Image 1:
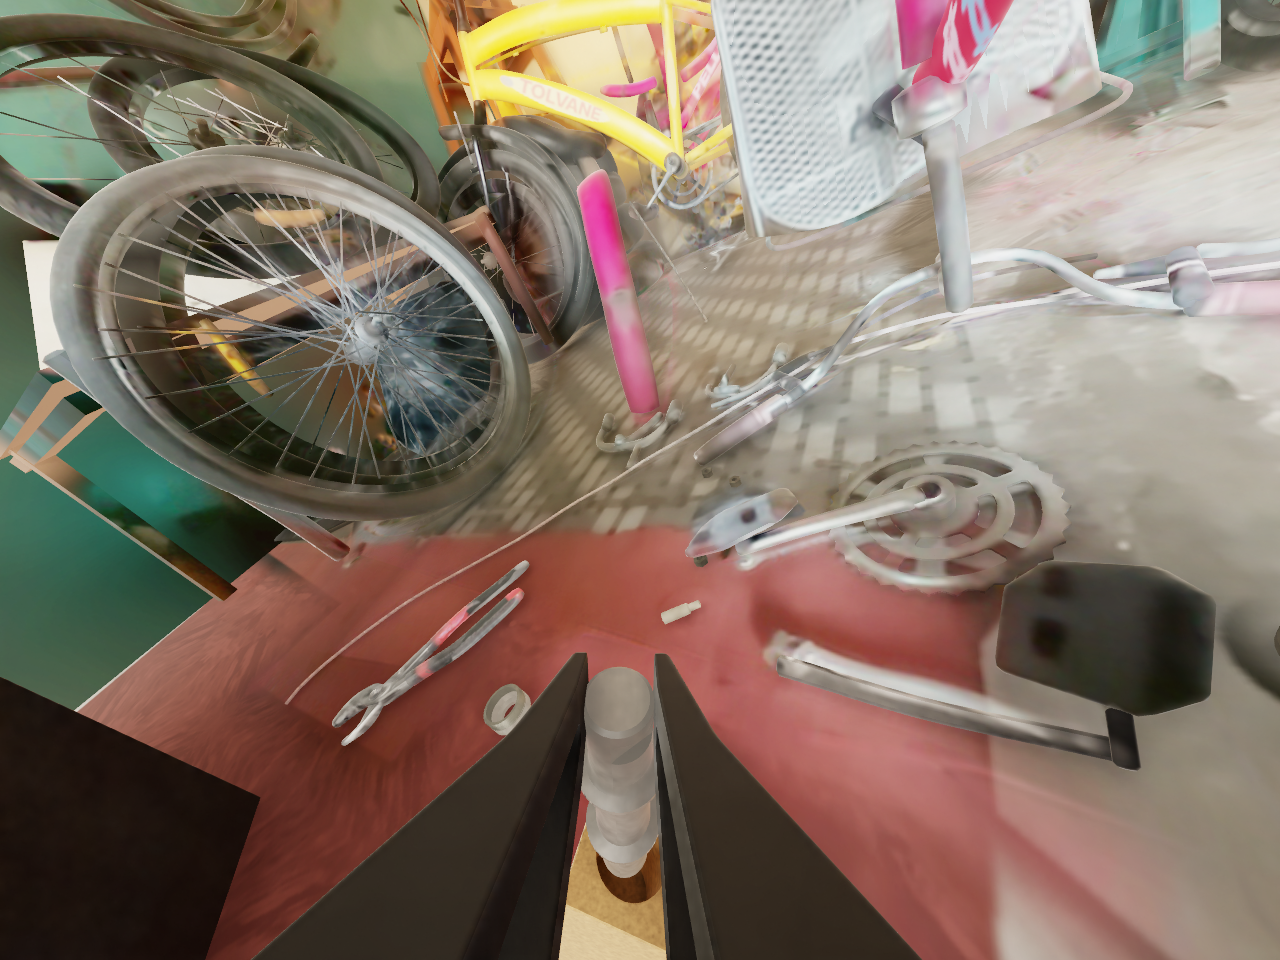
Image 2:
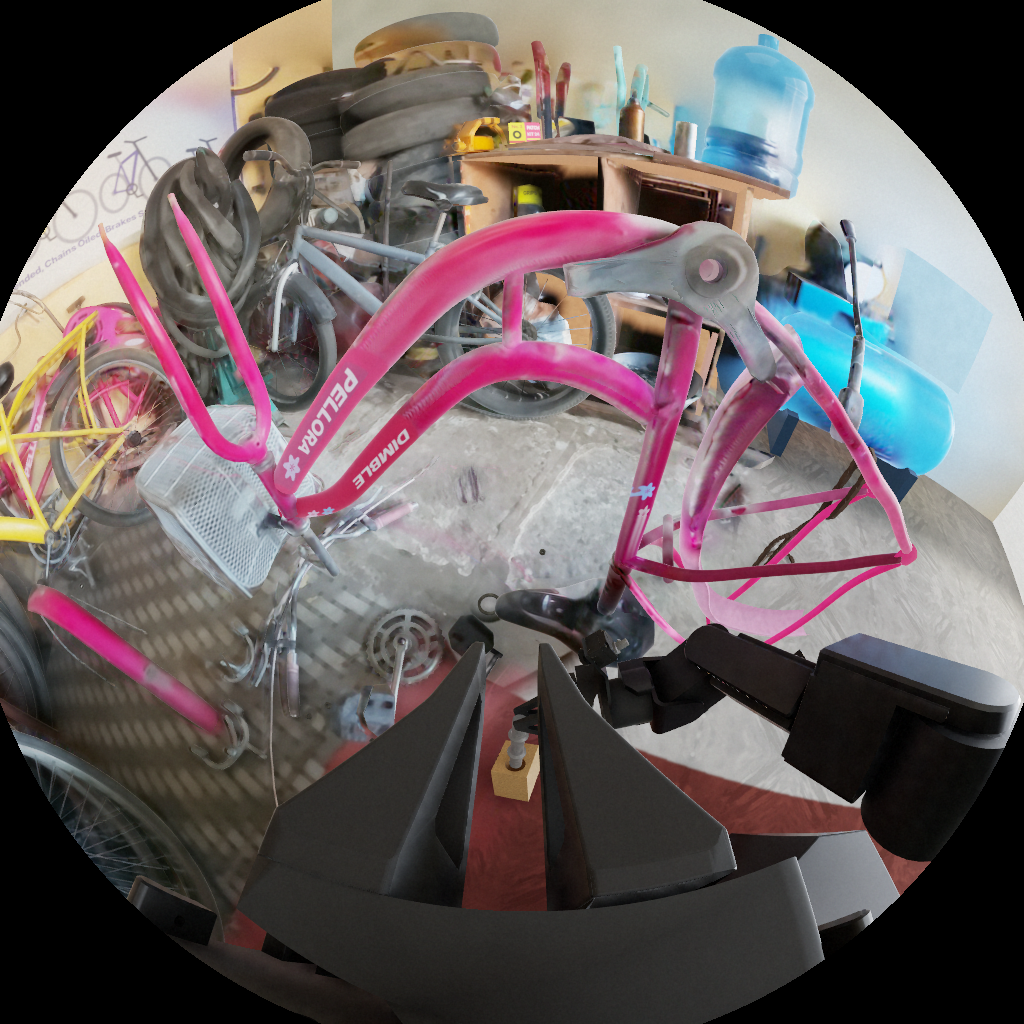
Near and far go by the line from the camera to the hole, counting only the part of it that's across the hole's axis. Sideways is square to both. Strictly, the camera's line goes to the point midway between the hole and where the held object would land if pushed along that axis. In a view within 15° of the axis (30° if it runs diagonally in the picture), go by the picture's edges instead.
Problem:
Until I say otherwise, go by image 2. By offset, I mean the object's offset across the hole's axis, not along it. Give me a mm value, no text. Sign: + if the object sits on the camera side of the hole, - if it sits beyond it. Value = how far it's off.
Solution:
4.0
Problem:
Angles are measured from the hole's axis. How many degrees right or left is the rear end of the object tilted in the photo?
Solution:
5° right.
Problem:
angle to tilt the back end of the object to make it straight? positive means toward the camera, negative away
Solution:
-13°
